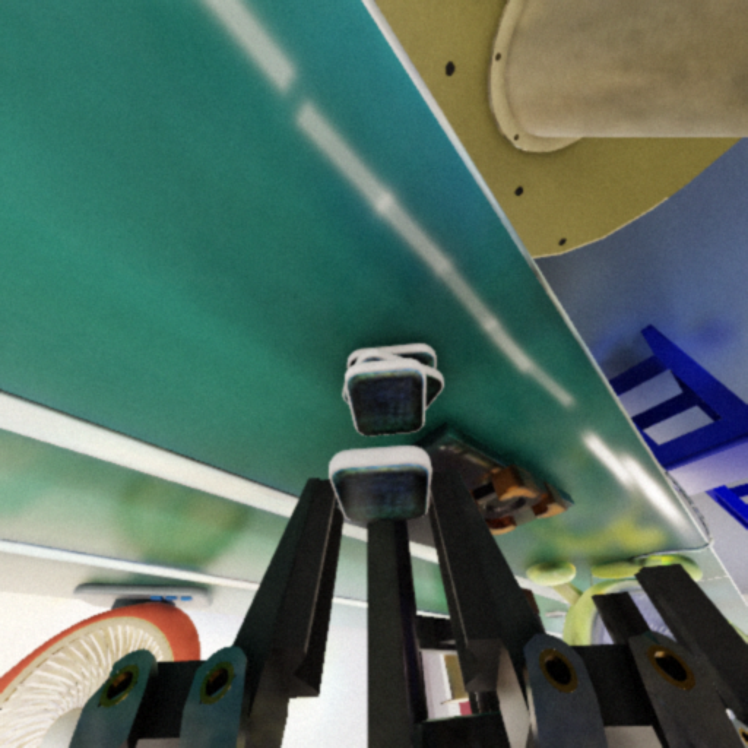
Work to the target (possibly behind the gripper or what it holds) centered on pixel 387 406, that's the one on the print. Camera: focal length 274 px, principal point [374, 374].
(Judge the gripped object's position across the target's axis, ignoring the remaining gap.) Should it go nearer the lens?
Yes
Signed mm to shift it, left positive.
-4.8 mm
